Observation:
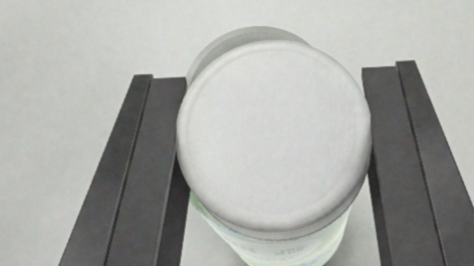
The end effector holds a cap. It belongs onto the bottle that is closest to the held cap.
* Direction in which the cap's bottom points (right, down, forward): [0.07, 0.39, 0.92]
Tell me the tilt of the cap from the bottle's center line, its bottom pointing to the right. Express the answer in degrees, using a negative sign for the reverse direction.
+1
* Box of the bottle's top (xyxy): [181, 25, 333, 170]
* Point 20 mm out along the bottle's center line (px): (248, 61)
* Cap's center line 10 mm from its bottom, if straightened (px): (274, 131)
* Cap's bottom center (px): (276, 144)
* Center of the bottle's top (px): (256, 94)
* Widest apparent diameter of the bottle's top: 153 px
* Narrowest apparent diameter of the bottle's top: 143 px
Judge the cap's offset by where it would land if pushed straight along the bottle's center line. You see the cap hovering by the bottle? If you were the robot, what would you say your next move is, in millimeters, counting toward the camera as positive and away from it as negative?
-12.9 mm
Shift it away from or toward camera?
Away
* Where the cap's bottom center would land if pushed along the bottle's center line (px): (276, 146)
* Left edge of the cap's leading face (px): (185, 165)
